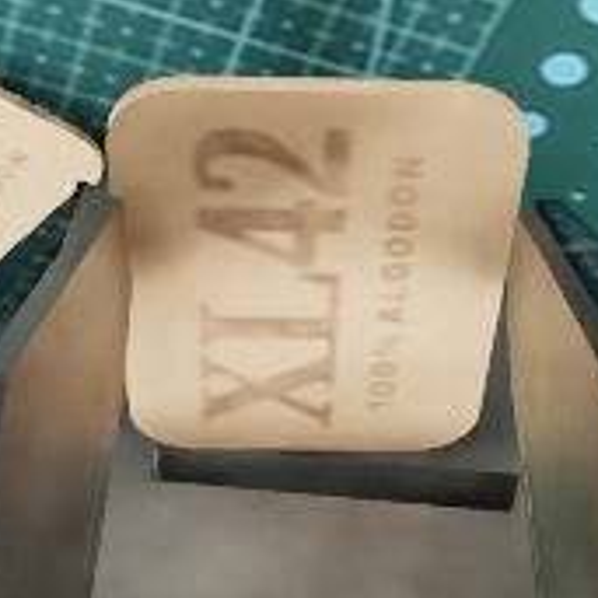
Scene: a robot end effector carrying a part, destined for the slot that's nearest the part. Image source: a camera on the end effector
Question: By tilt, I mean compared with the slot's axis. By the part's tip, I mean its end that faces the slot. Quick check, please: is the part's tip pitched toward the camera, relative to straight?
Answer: Yes
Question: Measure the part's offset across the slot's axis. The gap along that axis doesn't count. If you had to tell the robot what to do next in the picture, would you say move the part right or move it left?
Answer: I'd say move it right.
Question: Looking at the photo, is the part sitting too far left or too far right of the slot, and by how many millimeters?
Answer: Too far left, 4.1 mm
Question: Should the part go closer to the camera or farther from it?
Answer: Closer
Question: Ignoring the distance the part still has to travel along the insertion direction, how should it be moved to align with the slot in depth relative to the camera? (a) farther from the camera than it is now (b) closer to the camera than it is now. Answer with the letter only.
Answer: b
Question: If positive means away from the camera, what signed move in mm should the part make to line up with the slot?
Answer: -3.5 mm
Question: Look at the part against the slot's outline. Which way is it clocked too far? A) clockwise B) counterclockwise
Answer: B
